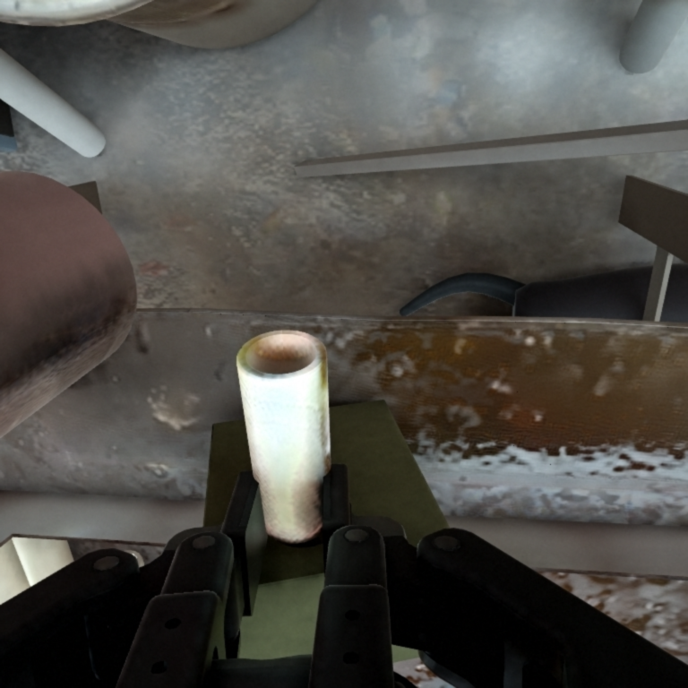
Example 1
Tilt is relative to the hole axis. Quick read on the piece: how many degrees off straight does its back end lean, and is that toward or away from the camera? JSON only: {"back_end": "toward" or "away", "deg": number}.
{"back_end": "toward", "deg": 11}
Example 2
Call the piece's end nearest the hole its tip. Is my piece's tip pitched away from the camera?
Yes.
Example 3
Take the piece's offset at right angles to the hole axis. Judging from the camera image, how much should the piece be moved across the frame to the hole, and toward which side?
2.9 mm toward the right
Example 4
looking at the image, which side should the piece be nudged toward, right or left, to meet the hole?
right
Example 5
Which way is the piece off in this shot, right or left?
It's off to the left.
